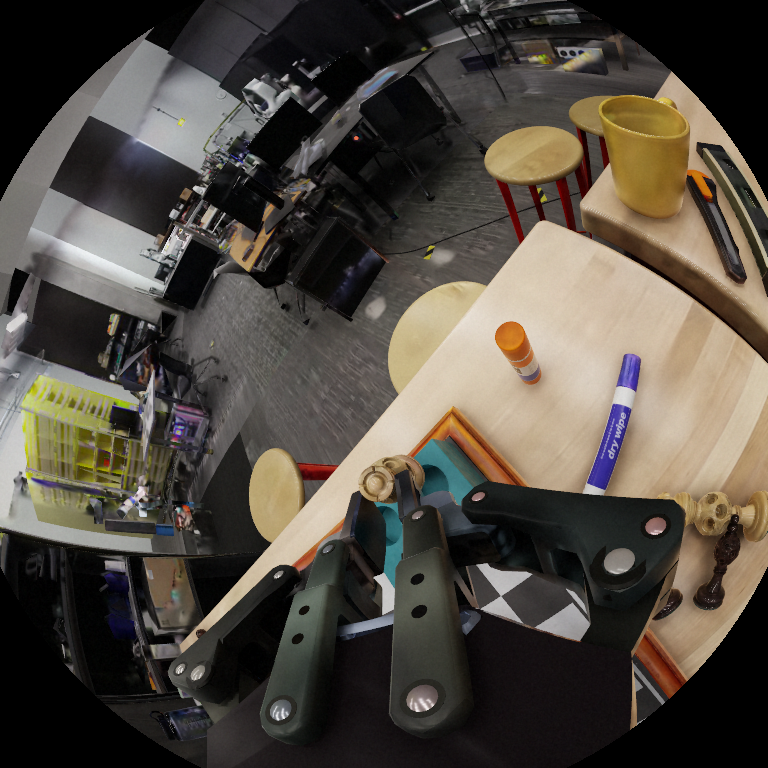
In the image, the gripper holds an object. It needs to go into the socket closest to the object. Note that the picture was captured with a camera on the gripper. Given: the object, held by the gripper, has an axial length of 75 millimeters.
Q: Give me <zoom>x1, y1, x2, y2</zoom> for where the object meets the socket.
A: <zoom>210, 360, 460, 610</zoom>
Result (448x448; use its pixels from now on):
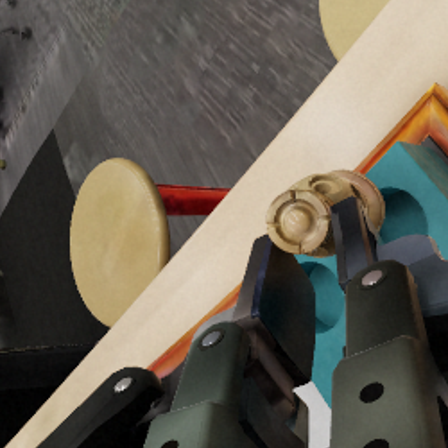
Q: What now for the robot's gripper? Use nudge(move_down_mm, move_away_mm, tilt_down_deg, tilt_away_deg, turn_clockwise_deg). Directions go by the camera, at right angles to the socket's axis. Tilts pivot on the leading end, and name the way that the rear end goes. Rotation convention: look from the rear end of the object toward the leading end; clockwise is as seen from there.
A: nudge(7.4, -7.3, -2, 24, 0)
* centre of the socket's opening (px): (389, 227)
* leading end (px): (344, 210)
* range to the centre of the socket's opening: 21.3 cm
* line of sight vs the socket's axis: 28 deg
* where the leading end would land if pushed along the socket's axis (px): (373, 210)
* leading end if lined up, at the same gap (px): (361, 229)
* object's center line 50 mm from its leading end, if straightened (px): (251, 207)
